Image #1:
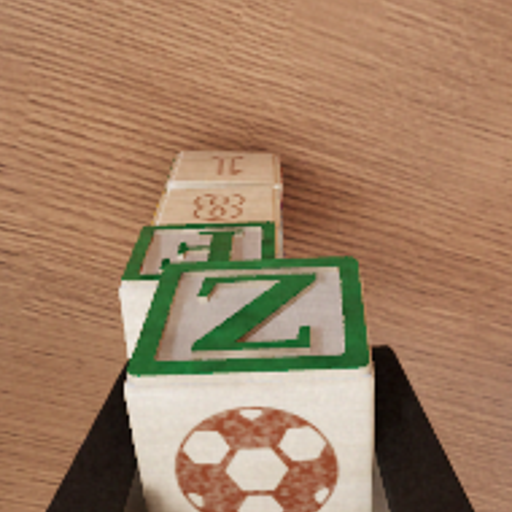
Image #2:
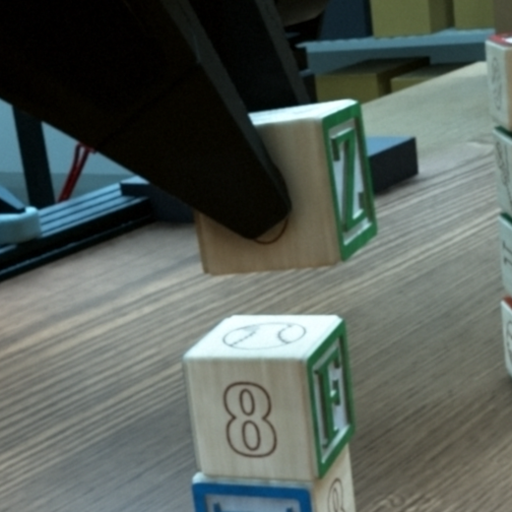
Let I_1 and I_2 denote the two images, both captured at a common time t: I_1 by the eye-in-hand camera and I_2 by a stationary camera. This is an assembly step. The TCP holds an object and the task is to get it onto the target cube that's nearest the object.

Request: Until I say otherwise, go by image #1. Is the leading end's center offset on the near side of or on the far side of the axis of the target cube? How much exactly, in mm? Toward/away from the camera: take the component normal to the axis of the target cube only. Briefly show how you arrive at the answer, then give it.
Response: Image #1: leading end at (268,340), target cube at (204,349)
Image #2: leading end at (293,255), target cube at (264,334)
Let g be the gap along the axis, d the offset away from image #1's camera, and s the offset to the right in image #1
s ≈ 10.9 mm
In image #1 it looks -2.4 mm out along the axis: 0.51 g + 0.86 d - 0.06 s = -2.4
In image #2 it looks 15.6 mm out along the axis: 0.95 g + 0.15 d - 0.28 s = 15.6
Solving: g = 22.0 mm, d = -15.1 mm
Answer: near side, 15.1 mm

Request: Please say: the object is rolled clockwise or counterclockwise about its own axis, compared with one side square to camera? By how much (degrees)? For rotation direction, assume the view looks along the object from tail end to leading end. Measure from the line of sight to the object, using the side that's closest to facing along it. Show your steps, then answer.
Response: Across its leading end, its midline runs from (175,344) to (361,337)
Square to the camera, that would run from (174,333) to (360,348)
So it's rolled about 8° counterclockwise
Answer: counterclockwise, 8 degrees

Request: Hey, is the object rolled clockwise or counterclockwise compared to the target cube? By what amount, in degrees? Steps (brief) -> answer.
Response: Across its leading end, its midline runs from (175,344) to (361,337)
Matched to the target cube, that would run from (174,342) to (361,339)
So it's rolled about 2° counterclockwise
Answer: counterclockwise, 2 degrees

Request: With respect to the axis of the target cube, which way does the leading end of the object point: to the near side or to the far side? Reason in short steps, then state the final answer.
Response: If it were straight, the object would be seen about 30° from end-on
It's seen about 33° from end-on
Its tail end leans 33 - 30 = 3° to the far side, so its leading end points to the near side
Answer: near side

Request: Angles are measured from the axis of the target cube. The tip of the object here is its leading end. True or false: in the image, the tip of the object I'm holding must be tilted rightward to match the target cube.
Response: False

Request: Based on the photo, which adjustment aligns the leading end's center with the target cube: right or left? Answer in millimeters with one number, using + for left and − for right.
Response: 10.9

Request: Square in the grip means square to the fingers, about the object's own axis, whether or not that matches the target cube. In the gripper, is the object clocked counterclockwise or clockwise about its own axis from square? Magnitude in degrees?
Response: clockwise, 1 degree
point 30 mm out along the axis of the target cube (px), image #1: (192,447)
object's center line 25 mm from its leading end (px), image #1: (258,446)
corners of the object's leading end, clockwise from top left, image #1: (162,261), (360,254), (361,411), (186,418)
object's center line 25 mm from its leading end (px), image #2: (275,137)
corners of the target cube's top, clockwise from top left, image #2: (179,356), (227,313), (345,313), (306,358)
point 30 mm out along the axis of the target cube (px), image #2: (248,206)
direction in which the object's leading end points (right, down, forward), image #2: [0.17, 0.96, 0.21]
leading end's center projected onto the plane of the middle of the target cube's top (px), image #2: (305,354)
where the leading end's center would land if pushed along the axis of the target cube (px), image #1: (266,281)

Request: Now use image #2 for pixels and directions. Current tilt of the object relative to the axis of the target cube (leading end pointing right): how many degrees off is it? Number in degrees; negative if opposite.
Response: 2

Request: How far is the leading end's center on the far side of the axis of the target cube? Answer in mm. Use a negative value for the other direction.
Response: -16.6
